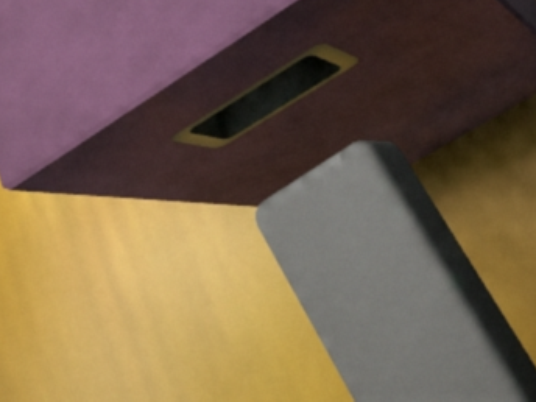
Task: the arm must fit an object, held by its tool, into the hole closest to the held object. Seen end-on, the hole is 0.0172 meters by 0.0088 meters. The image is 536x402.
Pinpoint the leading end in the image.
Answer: [316, 170]
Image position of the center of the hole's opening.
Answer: [266, 99]
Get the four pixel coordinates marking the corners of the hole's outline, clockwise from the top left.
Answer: [186, 132], [310, 53], [344, 67], [227, 139]
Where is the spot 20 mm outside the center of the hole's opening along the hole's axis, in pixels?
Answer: [337, 261]
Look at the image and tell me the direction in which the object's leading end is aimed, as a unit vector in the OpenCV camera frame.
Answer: [-0.49, -0.81, 0.31]
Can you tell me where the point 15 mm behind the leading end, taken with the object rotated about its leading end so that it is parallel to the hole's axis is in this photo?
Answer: [374, 299]
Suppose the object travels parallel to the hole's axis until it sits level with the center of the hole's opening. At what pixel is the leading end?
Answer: [279, 87]
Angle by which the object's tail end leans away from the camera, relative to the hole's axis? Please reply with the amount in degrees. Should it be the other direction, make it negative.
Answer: 0
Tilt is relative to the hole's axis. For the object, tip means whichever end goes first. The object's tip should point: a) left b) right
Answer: b
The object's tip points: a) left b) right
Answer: a
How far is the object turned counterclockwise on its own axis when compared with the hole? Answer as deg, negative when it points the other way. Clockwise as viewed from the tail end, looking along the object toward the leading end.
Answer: +5
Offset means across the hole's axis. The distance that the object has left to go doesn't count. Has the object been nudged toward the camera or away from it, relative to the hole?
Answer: Toward it
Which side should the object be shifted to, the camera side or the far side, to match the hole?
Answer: The far side, 2 mm.
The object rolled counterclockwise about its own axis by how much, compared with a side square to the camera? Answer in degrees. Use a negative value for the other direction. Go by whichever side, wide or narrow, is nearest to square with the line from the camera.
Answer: +25
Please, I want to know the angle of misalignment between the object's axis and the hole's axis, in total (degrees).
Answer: 6
